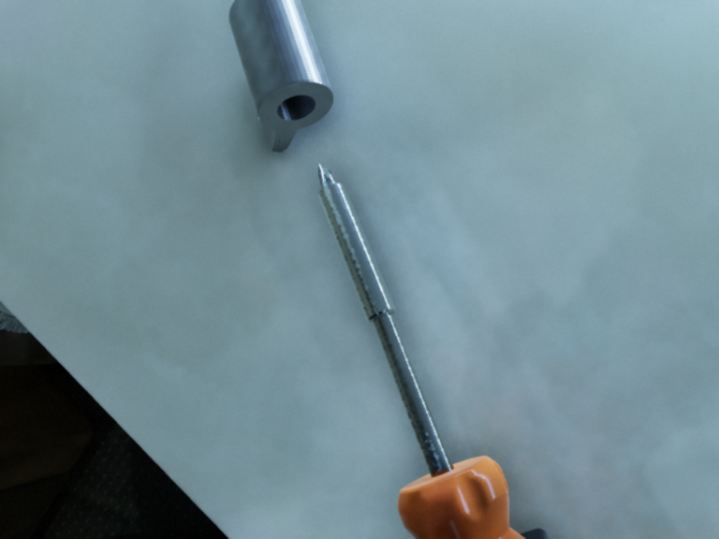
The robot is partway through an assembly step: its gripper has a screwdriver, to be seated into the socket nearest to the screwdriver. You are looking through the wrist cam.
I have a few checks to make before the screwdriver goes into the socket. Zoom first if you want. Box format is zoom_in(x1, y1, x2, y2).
zoom_in(150, 70, 370, 290)
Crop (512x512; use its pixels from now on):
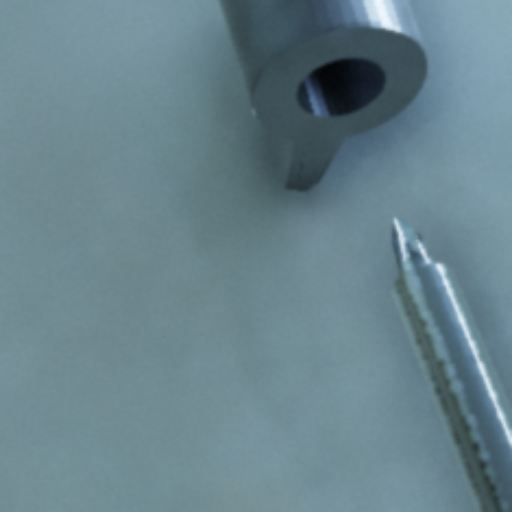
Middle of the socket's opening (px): (341, 88)
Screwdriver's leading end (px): (396, 219)
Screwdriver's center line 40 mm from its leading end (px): (490, 456)
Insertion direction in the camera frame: [-0.31, -0.92, 0.24]
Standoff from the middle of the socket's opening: 2.4 cm
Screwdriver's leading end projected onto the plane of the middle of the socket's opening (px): (351, 83)

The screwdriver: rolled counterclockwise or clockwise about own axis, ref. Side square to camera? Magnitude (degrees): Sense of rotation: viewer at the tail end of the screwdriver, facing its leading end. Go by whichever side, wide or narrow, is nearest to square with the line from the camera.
Clockwise, 0.6°

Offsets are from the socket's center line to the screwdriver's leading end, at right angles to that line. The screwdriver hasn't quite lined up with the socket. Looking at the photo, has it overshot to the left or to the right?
It has overshot to the right.

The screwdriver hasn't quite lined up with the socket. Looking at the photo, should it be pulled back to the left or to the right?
It should be pulled back to the left.

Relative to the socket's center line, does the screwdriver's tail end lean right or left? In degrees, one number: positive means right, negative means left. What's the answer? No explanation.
2.7

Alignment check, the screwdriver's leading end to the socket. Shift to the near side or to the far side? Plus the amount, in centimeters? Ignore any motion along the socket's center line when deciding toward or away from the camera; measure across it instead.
0.0 cm

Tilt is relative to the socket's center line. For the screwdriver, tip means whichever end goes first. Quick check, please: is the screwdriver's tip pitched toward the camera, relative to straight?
No

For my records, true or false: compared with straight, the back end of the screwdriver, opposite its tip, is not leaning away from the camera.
True
